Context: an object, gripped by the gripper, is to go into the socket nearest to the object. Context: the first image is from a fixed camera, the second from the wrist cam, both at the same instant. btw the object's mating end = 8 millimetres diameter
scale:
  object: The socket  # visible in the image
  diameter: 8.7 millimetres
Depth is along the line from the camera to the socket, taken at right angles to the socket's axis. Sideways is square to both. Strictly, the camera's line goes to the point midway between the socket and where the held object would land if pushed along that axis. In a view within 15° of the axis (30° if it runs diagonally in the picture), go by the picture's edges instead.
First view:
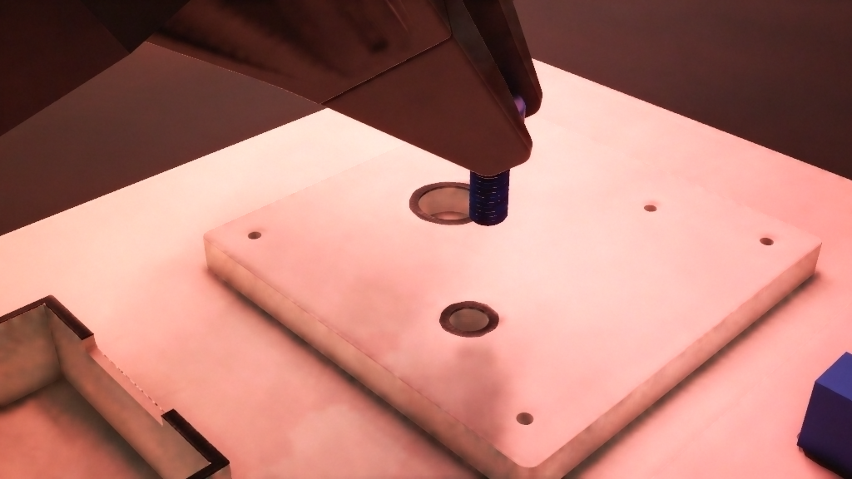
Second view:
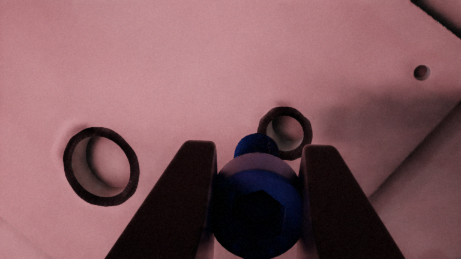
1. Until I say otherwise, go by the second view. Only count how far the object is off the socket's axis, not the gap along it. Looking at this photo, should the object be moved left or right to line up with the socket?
It should be moved right.

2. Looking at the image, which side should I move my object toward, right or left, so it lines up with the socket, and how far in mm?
Right, 3.2 mm

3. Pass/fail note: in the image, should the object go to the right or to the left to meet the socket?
To the right

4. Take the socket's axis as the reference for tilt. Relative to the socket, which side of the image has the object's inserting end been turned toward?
Left

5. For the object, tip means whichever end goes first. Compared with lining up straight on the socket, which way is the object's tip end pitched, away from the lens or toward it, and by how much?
Away from the lens, 4.8°

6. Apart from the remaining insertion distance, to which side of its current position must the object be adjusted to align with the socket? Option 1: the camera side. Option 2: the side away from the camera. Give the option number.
2
